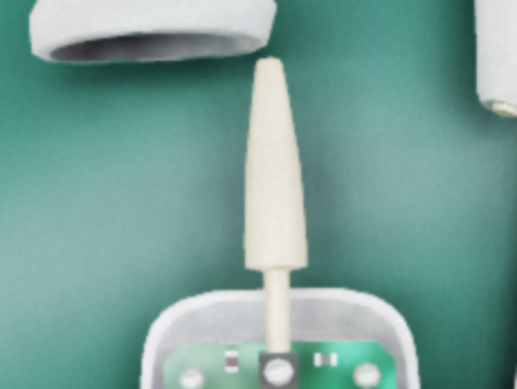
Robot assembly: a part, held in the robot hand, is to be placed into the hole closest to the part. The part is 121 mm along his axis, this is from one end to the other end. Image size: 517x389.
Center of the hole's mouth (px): [146, 47]
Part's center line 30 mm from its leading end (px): [277, 315]
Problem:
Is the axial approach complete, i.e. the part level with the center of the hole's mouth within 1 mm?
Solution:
Yes
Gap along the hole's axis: 0.9 mm
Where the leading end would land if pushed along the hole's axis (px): [269, 55]
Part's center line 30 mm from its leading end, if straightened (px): [255, 313]
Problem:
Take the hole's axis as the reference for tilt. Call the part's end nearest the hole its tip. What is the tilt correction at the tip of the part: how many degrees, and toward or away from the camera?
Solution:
6° toward the camera
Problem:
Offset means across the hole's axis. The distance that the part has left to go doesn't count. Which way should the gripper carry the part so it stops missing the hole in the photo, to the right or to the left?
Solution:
It should carry it to the left.
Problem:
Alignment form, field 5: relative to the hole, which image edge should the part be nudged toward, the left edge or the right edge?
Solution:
Left edge
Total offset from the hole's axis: 13.5 mm
